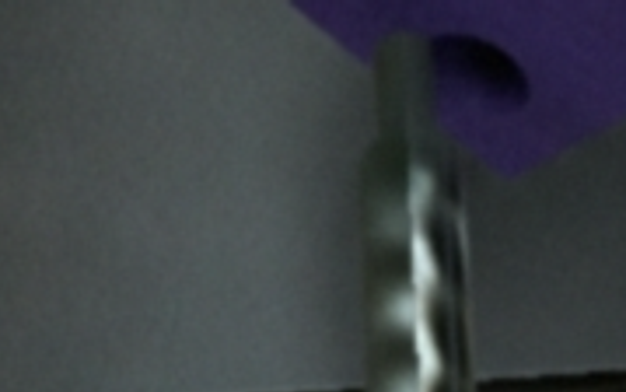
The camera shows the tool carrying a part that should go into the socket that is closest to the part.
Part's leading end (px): (403, 51)
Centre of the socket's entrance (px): (475, 75)
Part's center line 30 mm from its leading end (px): (416, 326)
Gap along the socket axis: 3.0 mm
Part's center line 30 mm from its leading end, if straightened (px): (271, 305)
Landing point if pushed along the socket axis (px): (416, 26)

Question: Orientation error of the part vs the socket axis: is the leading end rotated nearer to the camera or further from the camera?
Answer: Further

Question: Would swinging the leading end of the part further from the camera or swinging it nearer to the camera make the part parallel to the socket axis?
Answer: Nearer

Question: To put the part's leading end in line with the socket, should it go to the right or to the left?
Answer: Right

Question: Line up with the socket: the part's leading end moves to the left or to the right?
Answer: Right

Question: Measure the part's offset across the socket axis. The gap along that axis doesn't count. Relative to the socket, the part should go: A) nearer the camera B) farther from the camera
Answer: B

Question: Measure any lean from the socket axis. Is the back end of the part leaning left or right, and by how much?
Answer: Right, 26°

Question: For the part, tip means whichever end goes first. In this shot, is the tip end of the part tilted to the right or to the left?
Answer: It's tilted to the left.
